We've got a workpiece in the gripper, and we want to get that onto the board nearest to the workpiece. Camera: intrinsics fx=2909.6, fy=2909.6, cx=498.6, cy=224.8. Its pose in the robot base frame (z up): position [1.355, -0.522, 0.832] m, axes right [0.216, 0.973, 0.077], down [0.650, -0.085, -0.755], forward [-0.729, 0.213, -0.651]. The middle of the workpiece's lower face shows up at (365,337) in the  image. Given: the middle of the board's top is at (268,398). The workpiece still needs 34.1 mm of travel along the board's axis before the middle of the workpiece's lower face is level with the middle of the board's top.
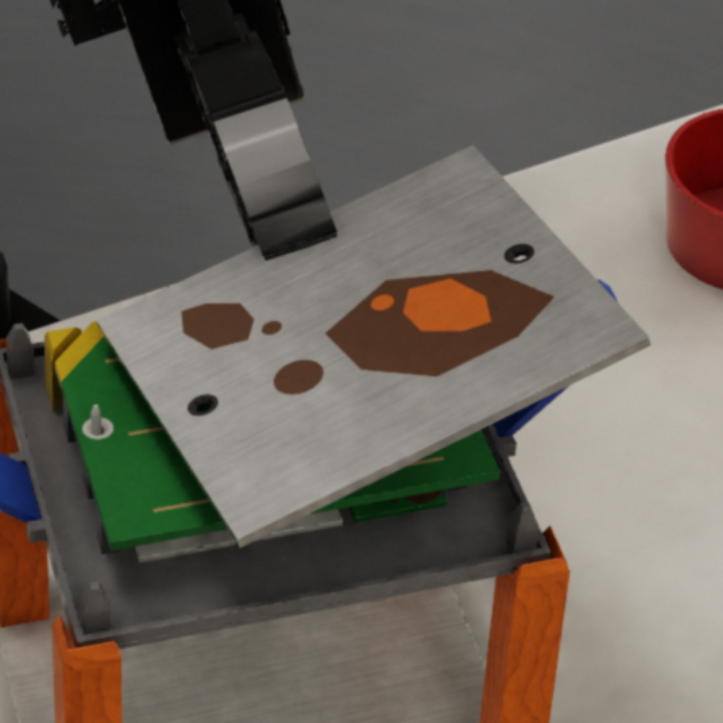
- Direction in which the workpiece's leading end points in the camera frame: [0.20, 0.77, 0.61]
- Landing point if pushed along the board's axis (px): (361,412)
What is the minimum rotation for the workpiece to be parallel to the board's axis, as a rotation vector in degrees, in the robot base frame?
[-15, 6, 0]
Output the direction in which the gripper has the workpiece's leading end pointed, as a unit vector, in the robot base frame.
[0.10, 0.26, -0.96]
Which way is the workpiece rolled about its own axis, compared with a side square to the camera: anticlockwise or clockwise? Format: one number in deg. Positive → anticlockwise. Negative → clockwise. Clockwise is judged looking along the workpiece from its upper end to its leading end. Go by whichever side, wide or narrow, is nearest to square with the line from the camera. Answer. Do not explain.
13
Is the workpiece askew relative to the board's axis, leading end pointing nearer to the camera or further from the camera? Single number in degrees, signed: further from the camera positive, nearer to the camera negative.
-2
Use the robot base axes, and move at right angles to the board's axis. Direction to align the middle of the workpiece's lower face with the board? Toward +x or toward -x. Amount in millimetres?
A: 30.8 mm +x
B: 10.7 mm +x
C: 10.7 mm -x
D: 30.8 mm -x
C
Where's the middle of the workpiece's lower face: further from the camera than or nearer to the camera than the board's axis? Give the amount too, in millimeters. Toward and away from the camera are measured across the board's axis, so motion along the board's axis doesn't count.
Nearer, 4.5 mm
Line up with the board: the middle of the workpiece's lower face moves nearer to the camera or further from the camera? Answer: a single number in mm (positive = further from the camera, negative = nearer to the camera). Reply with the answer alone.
4.5
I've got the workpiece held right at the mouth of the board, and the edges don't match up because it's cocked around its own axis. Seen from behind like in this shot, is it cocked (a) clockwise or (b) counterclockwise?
b
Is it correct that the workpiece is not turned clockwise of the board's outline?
Yes
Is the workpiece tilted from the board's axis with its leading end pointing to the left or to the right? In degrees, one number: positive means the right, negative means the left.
16
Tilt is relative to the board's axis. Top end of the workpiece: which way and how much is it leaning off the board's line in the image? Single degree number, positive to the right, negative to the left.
-16°
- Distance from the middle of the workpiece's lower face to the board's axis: 30.9 mm
